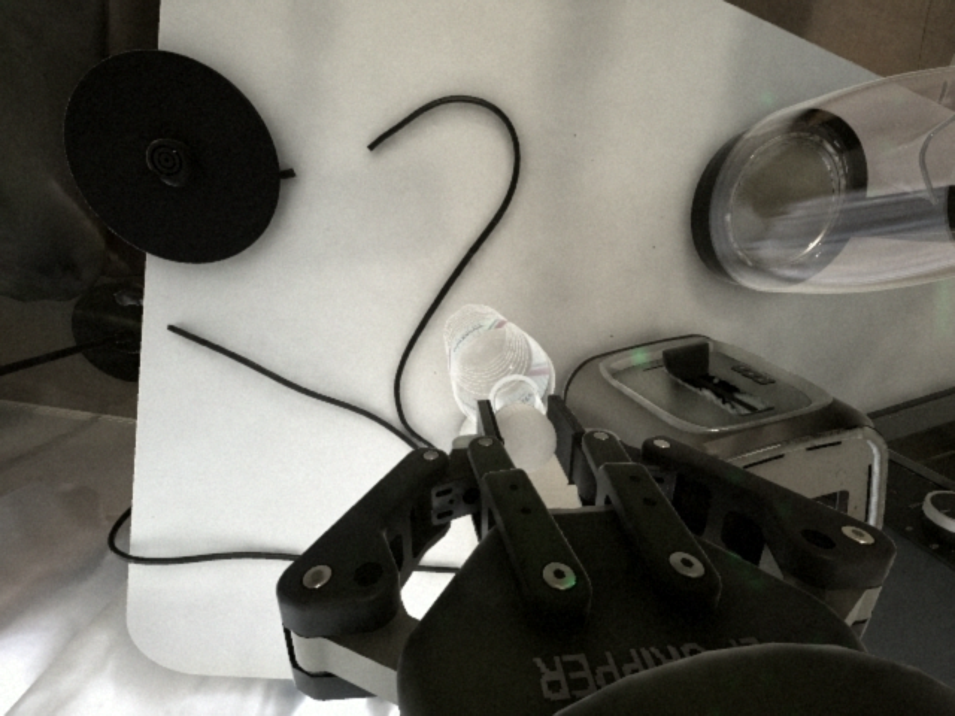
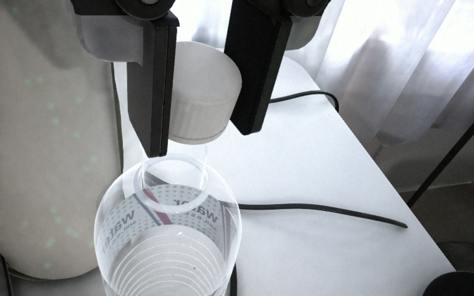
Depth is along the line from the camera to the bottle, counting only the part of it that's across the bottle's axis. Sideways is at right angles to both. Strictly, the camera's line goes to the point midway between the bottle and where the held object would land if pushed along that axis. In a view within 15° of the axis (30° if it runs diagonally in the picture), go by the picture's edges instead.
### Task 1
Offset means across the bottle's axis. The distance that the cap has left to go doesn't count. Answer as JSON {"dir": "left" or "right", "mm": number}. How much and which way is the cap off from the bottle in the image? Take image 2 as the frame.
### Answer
{"dir": "right", "mm": 3.4}
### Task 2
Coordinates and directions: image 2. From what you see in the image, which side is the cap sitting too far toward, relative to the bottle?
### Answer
The right
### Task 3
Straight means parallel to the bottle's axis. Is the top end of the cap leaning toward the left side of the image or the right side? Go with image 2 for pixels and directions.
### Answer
Right side
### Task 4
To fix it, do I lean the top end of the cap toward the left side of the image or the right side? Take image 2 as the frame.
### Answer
Left side
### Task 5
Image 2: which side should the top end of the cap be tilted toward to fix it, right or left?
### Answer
left
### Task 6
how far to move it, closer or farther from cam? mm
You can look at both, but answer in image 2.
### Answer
closer, 5.3 mm
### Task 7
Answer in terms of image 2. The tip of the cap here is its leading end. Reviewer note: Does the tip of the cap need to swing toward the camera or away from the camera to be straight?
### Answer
The tip needs to swing 9.8° toward the camera.
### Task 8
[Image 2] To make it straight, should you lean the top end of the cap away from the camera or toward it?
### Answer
away
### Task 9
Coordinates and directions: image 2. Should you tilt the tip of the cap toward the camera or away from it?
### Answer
toward
